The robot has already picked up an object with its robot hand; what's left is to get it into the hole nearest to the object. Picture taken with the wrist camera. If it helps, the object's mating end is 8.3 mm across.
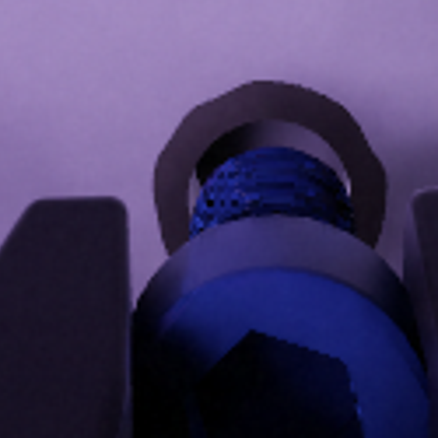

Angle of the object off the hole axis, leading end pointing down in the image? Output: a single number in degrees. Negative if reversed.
1
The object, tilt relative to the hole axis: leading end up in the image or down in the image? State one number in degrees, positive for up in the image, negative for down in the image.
-1
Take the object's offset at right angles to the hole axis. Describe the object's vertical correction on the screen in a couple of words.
Move it down
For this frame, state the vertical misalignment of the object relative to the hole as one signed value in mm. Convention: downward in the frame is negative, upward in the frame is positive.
+1.7 mm
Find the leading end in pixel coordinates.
[273, 221]
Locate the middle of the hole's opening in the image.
[269, 198]
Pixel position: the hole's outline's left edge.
[187, 199]
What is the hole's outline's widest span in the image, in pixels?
162
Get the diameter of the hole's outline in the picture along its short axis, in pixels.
156
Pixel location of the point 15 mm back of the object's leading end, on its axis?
[273, 309]
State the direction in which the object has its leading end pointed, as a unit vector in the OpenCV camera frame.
[-0.03, -0.17, 0.98]
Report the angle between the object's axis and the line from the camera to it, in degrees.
15
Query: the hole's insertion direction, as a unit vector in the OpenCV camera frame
[-0.03, -0.18, 0.98]
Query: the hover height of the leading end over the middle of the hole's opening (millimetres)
10.4
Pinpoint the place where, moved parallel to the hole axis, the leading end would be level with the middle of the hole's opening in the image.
[273, 169]
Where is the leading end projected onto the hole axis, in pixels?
[269, 253]
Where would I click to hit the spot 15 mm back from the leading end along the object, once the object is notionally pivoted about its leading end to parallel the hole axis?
[274, 313]
